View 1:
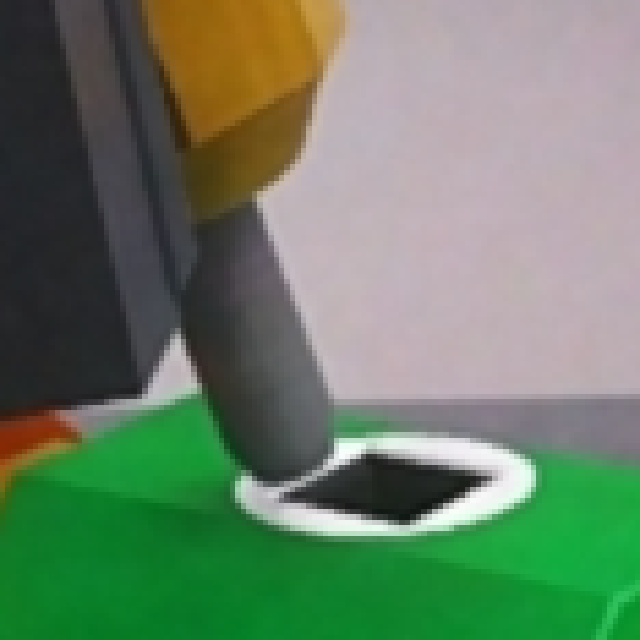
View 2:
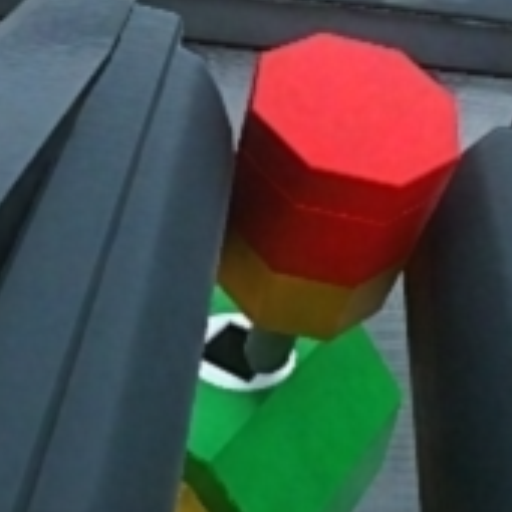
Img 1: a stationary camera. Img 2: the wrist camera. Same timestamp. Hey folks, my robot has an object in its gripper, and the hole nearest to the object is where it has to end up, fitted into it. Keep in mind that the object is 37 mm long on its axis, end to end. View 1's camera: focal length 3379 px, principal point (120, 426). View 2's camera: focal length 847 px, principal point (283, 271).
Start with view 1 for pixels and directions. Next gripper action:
Swing the object's tail end 17° to the right and 3° away from the viewer, pivoting on its leading end. Move the object 3.8 mm to the right and 2.2 mm away from the viewer. Then guide it straight in.
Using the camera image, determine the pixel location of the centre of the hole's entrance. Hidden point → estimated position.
(385, 484)
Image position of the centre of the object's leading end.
(296, 470)
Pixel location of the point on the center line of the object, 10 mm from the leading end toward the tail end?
(214, 259)
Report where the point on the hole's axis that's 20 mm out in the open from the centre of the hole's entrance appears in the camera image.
(363, 27)
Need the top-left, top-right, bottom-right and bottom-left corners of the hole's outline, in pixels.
(276, 493), (369, 450), (493, 474), (402, 519)
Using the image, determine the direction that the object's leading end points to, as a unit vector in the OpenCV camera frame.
[0.36, 0.88, 0.32]
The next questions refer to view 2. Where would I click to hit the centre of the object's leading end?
(263, 361)
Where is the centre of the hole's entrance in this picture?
(239, 349)
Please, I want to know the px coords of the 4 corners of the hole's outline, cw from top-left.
(197, 352), (230, 323), (279, 347), (247, 378)
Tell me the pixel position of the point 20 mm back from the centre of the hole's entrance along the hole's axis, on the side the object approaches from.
(259, 196)
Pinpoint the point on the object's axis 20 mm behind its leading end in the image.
(306, 245)
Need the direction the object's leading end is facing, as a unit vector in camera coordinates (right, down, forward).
[-0.21, 0.61, 0.76]
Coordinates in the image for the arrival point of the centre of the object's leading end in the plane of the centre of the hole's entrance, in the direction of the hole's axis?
(261, 372)
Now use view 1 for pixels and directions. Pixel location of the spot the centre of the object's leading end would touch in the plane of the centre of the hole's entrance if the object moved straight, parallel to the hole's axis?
(298, 505)
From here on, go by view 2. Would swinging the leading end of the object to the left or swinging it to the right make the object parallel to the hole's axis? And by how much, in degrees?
6° right
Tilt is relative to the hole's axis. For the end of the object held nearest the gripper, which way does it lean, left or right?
right
